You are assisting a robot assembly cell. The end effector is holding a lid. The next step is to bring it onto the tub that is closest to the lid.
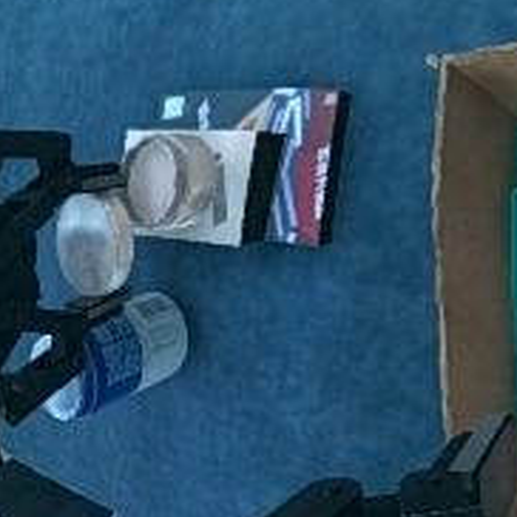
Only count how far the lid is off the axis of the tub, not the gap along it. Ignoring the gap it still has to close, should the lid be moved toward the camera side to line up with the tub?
Yes

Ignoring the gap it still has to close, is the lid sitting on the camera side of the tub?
No

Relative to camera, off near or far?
Far

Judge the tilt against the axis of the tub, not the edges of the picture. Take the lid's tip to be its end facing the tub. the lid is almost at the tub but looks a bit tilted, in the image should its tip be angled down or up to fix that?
its tip should be angled down.

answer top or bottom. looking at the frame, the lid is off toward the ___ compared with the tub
bottom

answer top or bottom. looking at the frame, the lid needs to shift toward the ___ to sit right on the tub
top

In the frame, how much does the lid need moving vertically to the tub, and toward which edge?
28.7 mm, toward the top edge
